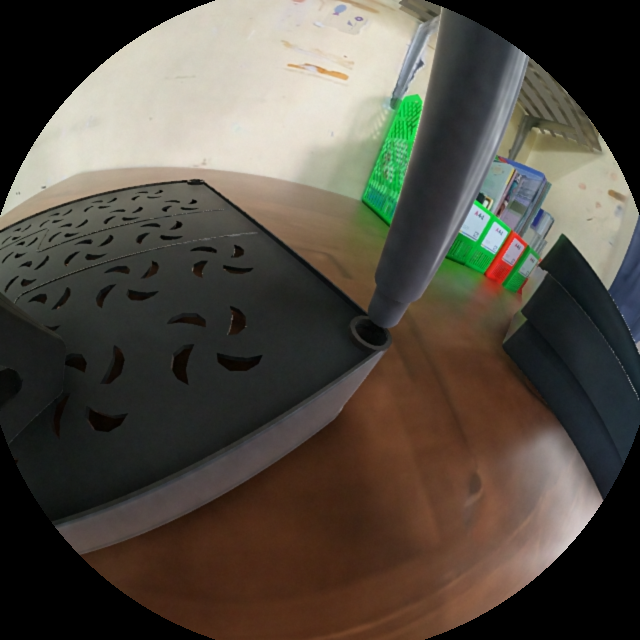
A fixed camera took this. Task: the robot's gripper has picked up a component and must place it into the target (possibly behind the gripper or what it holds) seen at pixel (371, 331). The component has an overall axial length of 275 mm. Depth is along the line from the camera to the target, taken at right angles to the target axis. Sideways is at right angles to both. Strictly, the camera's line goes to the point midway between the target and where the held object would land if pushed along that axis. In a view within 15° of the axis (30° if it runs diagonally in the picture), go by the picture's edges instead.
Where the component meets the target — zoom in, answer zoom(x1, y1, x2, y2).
zoom(290, 220, 470, 400)
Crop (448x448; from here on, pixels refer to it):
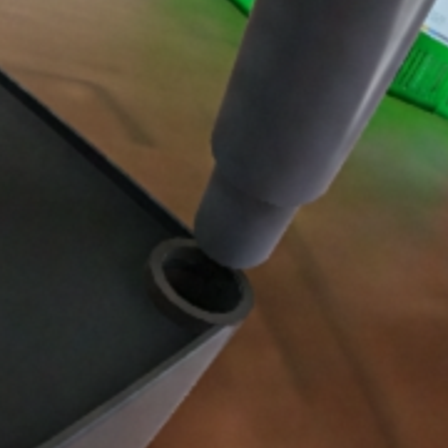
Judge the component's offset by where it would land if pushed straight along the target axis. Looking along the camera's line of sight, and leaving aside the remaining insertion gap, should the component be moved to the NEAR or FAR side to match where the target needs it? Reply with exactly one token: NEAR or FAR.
NEAR
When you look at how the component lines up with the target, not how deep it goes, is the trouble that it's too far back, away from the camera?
Yes
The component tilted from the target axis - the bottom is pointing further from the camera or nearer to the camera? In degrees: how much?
Further, 22.2°
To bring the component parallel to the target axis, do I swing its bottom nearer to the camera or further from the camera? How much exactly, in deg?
Nearer, 22.2°
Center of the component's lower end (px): [234, 231]
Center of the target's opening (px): [203, 278]
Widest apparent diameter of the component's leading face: 84 px
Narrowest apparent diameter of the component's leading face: 67 px
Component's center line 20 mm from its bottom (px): [278, 141]
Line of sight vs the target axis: 53.4°
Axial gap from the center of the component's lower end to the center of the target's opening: 5 mm
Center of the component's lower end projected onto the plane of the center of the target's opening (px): [218, 256]
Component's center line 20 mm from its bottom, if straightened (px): [301, 119]
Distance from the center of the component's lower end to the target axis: 7 mm
